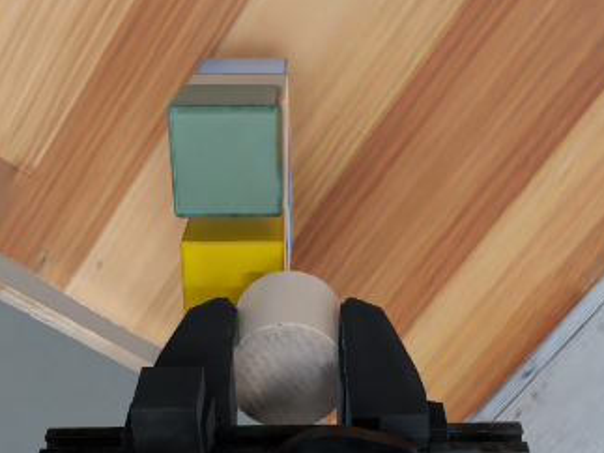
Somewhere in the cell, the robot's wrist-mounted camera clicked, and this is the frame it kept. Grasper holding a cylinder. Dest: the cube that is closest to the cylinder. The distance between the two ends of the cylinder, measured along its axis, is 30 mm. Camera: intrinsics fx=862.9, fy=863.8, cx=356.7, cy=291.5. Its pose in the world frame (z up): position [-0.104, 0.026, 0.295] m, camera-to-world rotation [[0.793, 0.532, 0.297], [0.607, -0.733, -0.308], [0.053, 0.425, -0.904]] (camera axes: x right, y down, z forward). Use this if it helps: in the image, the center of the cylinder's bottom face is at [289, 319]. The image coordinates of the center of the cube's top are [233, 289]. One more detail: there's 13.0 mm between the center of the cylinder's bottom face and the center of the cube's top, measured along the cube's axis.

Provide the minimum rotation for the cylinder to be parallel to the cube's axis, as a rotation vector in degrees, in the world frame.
[0, 0, 0]

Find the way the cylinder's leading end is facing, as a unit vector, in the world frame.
[0.00, 0.00, -1.00]

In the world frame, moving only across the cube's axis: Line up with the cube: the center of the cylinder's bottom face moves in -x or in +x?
-x

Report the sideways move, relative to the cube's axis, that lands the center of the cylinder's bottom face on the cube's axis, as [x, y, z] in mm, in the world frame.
[-14.3, -7.0, 0.0]
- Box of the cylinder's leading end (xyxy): [235, 270, 343, 366]
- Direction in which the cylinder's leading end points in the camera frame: [-0.06, -0.43, 0.90]
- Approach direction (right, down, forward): [-0.05, -0.42, 0.90]
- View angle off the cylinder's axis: 27 degrees
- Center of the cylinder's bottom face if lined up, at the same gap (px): [229, 310]
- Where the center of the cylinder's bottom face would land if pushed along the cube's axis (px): [290, 298]
